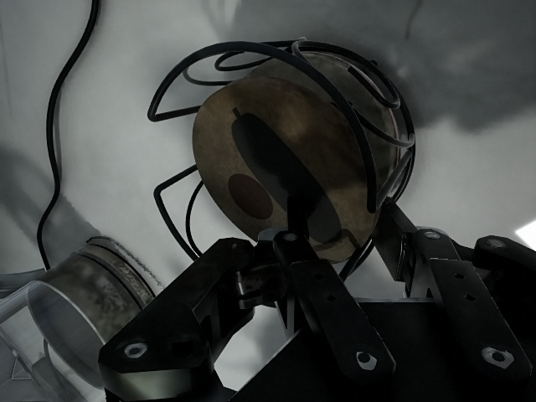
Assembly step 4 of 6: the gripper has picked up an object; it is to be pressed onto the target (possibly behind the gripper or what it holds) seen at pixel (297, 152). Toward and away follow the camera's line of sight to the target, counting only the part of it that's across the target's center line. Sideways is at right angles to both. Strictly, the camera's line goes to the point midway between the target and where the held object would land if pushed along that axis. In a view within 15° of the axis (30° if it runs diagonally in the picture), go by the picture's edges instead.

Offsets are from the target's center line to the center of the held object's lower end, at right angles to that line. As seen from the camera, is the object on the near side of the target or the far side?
near
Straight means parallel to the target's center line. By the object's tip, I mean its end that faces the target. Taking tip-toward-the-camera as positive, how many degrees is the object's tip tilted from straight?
12 degrees
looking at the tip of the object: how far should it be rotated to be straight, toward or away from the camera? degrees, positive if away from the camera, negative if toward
+12°
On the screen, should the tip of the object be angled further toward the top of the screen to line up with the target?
No
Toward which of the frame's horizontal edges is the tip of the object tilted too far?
Toward the top edge
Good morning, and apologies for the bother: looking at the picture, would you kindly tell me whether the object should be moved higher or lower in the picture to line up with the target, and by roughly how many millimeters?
Higher, by 5.2 mm
